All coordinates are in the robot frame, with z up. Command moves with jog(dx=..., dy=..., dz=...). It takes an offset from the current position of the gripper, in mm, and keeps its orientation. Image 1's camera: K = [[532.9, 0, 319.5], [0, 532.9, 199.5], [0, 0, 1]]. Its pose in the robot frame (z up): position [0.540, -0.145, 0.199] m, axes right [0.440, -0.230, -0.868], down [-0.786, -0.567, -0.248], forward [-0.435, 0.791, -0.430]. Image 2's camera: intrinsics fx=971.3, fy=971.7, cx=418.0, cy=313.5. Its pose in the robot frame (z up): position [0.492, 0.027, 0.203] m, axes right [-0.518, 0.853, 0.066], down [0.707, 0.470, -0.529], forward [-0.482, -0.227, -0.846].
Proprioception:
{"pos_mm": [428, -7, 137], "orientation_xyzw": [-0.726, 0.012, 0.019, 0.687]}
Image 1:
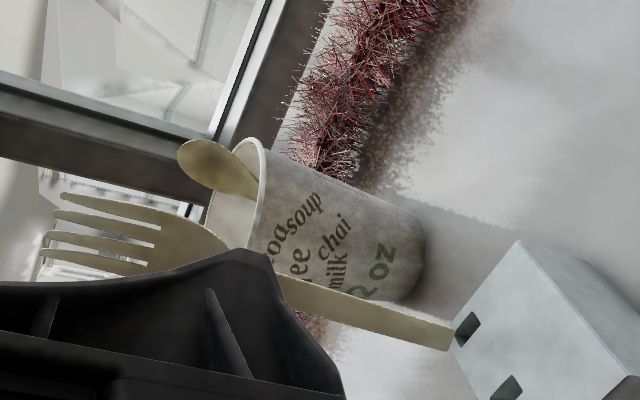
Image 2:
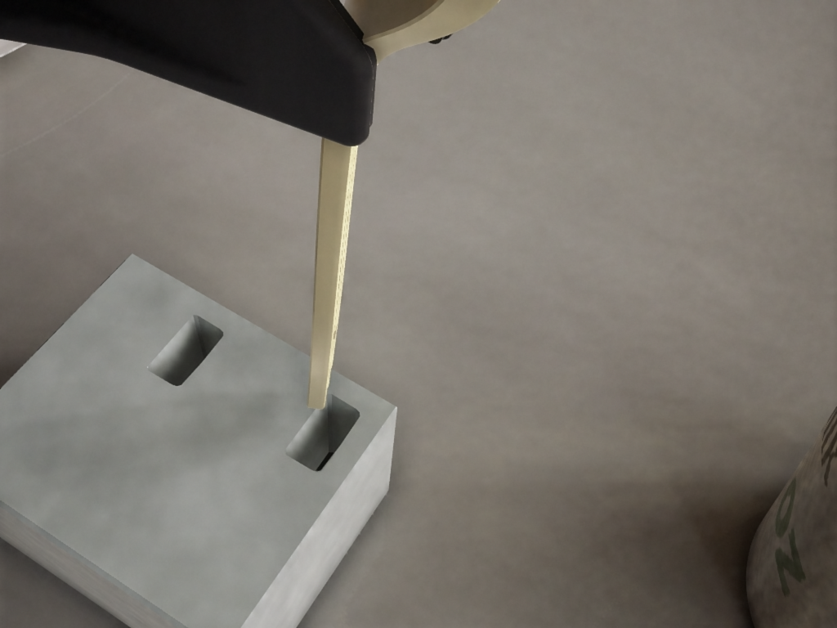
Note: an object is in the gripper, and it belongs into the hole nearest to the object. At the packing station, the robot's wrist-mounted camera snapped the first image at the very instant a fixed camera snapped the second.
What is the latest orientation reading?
[-0.726, 0.012, 0.019, 0.687]

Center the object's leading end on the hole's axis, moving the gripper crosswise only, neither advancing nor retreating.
jog(dx=4, dy=4, dz=0)

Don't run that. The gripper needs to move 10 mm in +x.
jog(dx=10, dy=0, dz=0)
